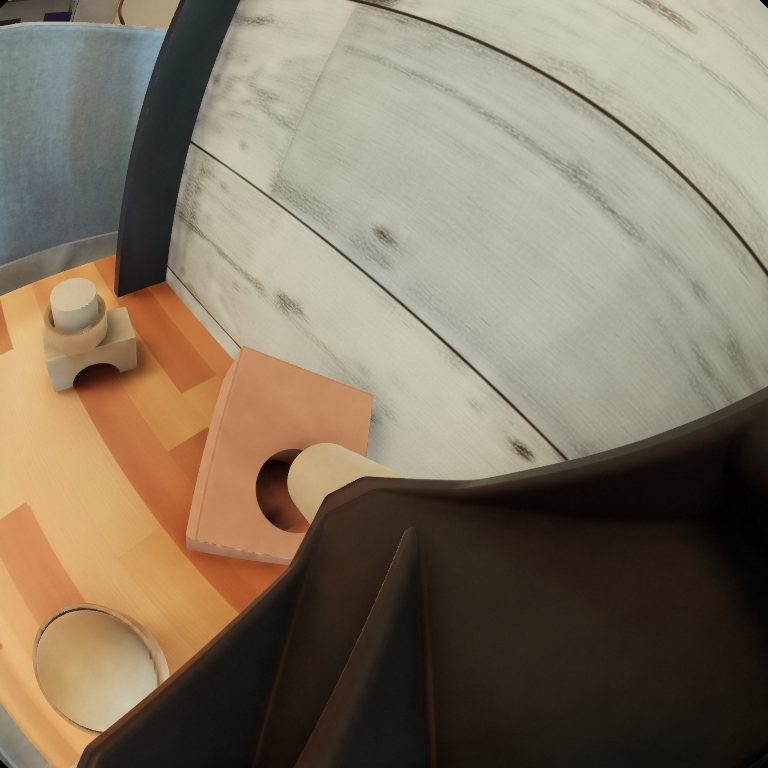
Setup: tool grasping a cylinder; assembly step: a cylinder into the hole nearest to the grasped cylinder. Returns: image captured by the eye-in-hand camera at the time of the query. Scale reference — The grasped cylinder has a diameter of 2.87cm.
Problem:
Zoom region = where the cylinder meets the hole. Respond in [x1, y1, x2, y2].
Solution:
[200, 380, 420, 600]
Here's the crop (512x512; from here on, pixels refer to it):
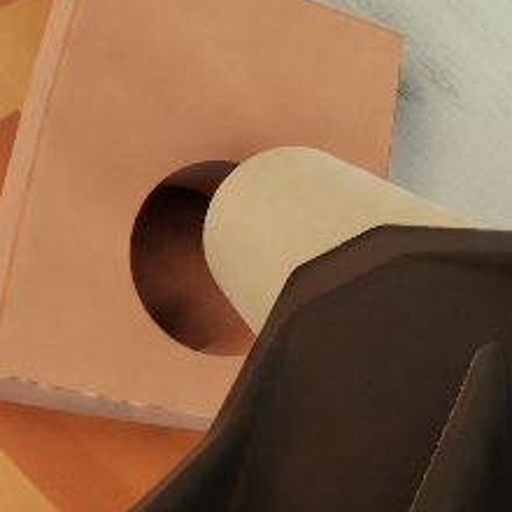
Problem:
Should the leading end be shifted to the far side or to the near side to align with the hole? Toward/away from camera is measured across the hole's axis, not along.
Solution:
Near side
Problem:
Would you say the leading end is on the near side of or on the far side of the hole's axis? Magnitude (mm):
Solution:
Far side, 8.1 mm
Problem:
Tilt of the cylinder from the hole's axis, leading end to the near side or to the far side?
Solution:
Far side
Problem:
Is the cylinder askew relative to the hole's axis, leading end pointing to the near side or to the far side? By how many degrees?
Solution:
Far side, 12 deg
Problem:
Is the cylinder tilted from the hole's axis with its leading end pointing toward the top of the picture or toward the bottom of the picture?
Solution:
Up
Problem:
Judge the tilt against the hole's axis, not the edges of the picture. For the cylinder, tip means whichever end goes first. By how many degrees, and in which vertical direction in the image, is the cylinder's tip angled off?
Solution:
18° up
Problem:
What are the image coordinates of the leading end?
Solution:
(290, 233)
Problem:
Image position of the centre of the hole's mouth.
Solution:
(225, 257)
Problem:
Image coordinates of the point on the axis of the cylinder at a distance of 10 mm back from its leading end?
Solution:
(310, 249)
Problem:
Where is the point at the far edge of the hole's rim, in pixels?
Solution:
(310, 237)
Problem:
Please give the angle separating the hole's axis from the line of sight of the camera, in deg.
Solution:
22 deg
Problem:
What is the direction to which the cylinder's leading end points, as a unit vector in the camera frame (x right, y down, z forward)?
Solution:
[-0.44, -0.01, 0.90]
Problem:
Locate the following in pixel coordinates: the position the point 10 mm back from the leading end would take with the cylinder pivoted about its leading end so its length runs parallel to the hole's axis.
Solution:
(318, 226)
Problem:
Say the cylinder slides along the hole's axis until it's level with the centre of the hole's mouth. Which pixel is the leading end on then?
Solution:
(266, 239)
